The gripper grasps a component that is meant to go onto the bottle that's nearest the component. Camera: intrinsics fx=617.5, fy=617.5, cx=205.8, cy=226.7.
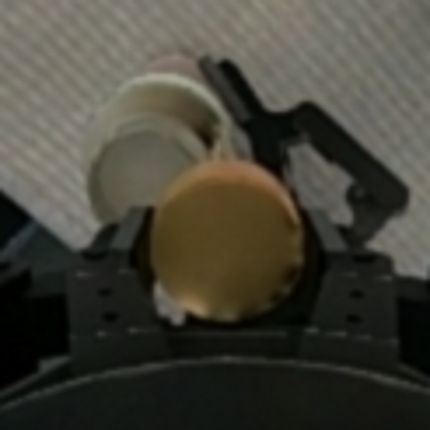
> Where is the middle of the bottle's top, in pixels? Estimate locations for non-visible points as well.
(146, 190)
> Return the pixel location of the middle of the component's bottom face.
(225, 229)
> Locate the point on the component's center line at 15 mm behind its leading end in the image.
(226, 247)
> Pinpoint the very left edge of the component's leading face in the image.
(155, 217)
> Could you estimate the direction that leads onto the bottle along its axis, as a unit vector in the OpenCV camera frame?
[0.02, -0.32, 0.95]
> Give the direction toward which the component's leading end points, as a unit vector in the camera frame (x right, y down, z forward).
[0.02, -0.31, 0.95]
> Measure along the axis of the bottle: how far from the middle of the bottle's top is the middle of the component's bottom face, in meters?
Hard to tell from this far: roughly 0.0000 to 0.0150 m. A closer look would settle it.
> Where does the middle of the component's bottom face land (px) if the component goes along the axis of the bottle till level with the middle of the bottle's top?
(225, 222)
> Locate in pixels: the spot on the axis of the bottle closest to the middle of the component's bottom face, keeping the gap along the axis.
(143, 196)
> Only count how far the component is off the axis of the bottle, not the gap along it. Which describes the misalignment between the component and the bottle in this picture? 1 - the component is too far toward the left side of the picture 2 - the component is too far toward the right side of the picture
2
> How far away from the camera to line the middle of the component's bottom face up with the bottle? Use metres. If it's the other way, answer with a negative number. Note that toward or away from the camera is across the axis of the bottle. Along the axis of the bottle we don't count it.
-0.0054
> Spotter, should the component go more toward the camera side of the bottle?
Yes
